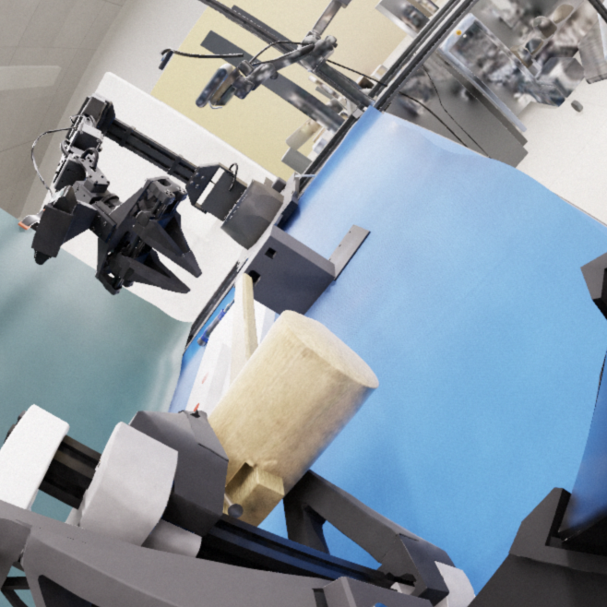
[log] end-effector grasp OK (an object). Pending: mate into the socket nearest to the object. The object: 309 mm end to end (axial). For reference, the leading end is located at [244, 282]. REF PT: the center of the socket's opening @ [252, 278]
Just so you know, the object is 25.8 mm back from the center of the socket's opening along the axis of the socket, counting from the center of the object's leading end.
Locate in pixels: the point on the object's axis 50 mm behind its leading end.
[244, 296]
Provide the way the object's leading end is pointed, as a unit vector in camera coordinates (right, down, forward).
[-0.10, -0.36, 0.93]
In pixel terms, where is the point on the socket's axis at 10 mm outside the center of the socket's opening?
[251, 283]
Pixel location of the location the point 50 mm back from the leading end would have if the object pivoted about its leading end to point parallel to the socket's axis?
[235, 308]
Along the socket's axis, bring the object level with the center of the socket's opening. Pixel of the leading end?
[247, 270]
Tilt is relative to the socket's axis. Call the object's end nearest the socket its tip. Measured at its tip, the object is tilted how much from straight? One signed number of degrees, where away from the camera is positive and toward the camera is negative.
+15°
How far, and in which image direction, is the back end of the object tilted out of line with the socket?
5° to the right
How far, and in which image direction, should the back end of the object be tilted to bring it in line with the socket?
5° to the left
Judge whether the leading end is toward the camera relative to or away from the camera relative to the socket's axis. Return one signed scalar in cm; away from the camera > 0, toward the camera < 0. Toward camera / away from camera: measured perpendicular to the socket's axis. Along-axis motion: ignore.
-0.8
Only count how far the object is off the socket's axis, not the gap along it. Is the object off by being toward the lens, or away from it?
Toward the lens, 8 mm.
